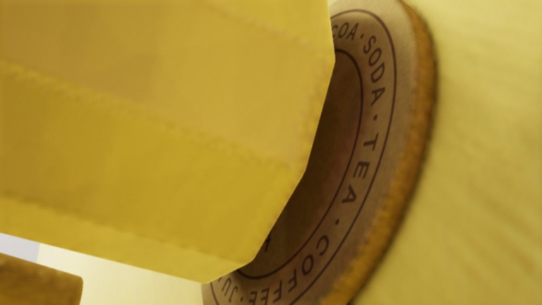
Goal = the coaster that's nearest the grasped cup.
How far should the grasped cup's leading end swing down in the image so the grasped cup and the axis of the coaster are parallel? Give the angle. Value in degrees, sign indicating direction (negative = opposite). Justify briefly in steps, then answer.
Leading end at (256,133)
50 mm back along its center line: (66,63)
If it were straight, that would be at (71,50)
The difference has a component of 13.5 px down in the image
At about 4.29 px/mm, that's 13.5 / 4.29 = 3.1 mm
Its back end leans asin(3.1 / 50) = 4° that way, so its leading end points up in the image
Answer: 4
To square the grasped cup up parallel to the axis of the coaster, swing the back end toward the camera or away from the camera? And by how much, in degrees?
2 deg toward
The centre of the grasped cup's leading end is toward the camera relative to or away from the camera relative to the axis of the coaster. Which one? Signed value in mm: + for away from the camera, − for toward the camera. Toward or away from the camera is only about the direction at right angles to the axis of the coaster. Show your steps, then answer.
Leading end at (256,133), coaster at (286,160)
Gap along the axis ≈ 8.7 mm
Pushed straight on, it lands at (283,145)
Its miss has a component of 8.5 px away from the camera
Scale that way ≈ 1.51 px/mm
Offset = 8.5 / 1.51 = 5.6 mm
Answer: 5.6
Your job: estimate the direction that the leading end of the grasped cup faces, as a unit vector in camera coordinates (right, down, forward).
[0.88, 0.32, 0.35]
